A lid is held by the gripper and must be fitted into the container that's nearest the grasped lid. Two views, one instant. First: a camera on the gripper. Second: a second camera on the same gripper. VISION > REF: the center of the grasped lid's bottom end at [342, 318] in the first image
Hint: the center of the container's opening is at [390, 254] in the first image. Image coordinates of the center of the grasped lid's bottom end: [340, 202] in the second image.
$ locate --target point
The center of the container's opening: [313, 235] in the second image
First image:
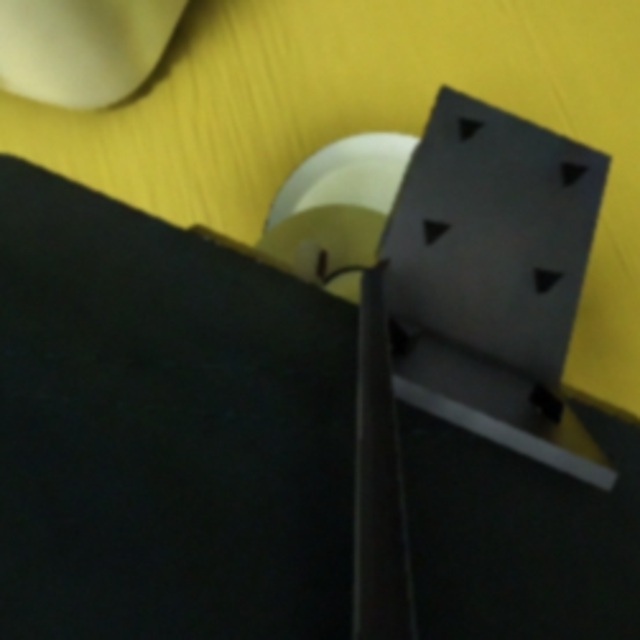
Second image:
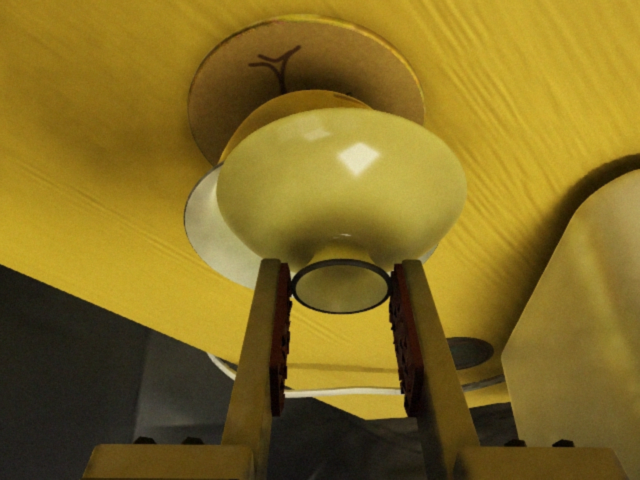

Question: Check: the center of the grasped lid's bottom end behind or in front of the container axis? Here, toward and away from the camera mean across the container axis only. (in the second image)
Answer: In front
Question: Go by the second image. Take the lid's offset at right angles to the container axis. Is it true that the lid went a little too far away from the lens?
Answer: No
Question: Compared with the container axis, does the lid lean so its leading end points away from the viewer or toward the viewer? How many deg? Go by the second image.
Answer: 0 degrees
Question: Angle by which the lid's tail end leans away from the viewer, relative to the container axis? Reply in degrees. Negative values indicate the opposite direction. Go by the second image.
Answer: 0
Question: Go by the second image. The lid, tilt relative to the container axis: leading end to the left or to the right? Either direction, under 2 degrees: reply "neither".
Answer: neither
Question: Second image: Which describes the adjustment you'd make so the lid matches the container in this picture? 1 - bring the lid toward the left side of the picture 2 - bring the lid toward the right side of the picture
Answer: 1
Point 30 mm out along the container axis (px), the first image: [410, 243]
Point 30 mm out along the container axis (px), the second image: [312, 310]
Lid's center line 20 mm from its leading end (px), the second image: [341, 256]
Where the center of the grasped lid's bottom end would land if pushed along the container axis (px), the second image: [340, 184]
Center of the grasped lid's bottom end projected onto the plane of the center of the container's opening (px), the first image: [339, 318]
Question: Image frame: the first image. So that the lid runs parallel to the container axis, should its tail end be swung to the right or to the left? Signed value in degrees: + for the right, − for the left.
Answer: 0
